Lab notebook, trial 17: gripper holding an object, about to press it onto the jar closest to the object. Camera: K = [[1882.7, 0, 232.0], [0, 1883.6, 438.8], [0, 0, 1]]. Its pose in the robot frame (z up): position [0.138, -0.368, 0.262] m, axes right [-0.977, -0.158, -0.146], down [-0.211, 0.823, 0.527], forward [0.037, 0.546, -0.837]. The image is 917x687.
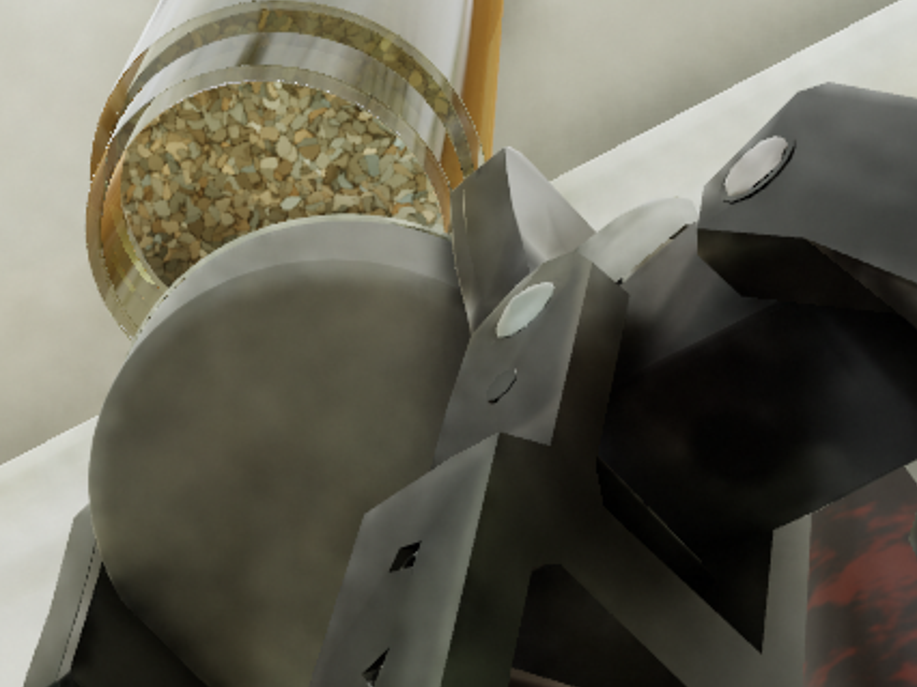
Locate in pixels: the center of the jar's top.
[270, 247]
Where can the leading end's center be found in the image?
[352, 448]
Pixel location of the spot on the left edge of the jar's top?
[84, 205]
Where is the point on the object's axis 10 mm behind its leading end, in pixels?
[342, 493]
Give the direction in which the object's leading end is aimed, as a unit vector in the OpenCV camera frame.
[0.15, -0.39, 0.91]
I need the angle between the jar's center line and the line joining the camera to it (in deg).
27°
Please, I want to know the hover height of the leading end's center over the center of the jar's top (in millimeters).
25 mm
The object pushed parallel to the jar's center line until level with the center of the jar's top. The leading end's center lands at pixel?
[375, 318]
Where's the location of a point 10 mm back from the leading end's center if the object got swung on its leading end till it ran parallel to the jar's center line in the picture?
[342, 508]
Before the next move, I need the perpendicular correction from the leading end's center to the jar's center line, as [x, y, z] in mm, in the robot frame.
[12.1, -5.5, 0.0]
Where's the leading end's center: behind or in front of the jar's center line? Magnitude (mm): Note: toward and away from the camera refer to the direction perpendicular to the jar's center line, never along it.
behind, 5 mm
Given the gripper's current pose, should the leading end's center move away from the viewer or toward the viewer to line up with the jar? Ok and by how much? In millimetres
toward, 5 mm
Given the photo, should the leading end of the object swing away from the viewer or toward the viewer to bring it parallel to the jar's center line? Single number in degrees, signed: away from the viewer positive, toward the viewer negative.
-9
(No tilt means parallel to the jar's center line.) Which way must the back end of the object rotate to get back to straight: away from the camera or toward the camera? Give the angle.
Away from the camera, 9°
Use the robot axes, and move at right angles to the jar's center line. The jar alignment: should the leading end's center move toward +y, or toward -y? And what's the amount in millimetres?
-y, 5 mm
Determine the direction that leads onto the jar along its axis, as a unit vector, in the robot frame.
[0.00, 0.00, -1.00]
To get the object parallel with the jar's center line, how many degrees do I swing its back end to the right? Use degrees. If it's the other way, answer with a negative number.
2
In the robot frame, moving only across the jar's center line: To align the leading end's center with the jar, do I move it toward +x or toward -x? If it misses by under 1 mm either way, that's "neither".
+x
